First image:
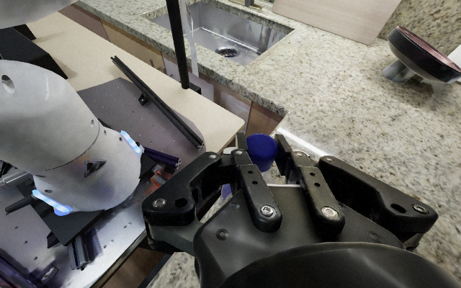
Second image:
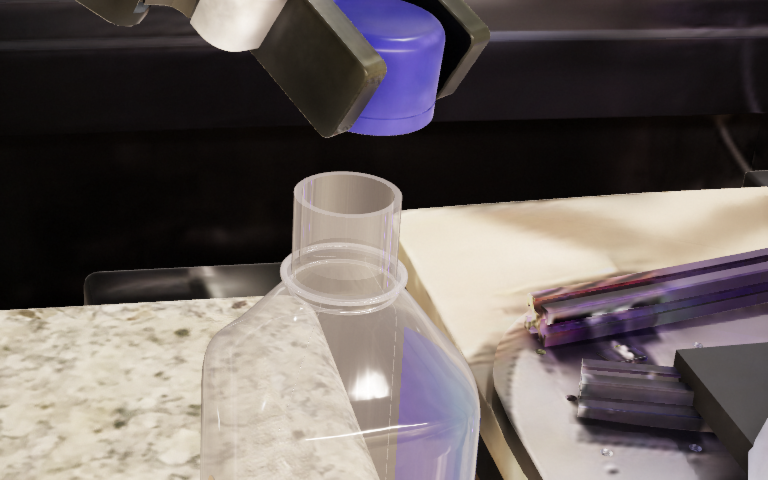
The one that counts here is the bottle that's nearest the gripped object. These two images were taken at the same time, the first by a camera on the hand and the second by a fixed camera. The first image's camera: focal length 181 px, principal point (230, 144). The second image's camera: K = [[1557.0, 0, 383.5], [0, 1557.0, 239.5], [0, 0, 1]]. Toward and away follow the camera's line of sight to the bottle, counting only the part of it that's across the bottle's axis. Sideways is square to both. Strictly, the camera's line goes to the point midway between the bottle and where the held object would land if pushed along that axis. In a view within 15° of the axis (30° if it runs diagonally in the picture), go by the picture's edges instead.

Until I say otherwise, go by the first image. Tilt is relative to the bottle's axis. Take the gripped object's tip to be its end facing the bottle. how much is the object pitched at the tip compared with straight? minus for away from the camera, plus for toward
+4°
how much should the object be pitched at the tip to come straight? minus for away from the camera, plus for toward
-4°
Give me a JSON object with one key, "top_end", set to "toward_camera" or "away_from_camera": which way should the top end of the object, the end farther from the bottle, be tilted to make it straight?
{"top_end": "toward_camera"}
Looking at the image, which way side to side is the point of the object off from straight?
Right
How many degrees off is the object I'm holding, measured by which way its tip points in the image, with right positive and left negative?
2°
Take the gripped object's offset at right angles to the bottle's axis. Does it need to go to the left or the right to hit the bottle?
right
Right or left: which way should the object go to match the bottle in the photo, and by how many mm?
Right, 4 mm
